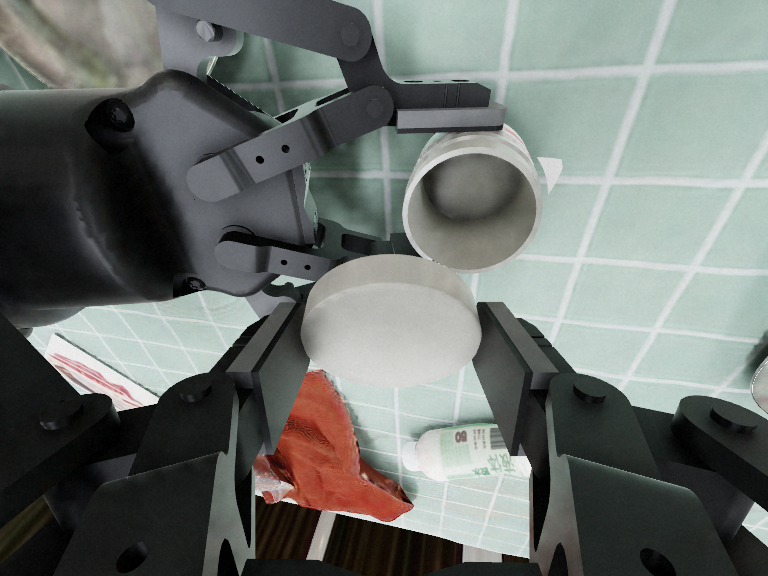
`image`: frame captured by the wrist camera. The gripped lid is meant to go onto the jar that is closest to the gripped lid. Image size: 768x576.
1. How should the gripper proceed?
Swing the gripped lid's rear end 12.4° to the left and 8.8° nearer to the camera, pivoting on its leading end. Shift the gripped lid 18.8 mm to the right and 23.8 mm nearer to the camera. Then slide it straight on.
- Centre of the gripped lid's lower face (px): (390, 316)
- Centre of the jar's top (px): (468, 218)
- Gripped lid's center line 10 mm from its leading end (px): (390, 342)
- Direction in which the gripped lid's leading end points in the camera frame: [0.01, -0.73, 0.69]
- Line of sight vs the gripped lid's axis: 51.7°
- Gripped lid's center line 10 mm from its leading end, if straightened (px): (383, 338)
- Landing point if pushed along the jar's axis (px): (406, 265)
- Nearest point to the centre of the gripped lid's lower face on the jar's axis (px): (466, 266)
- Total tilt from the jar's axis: 15.2°
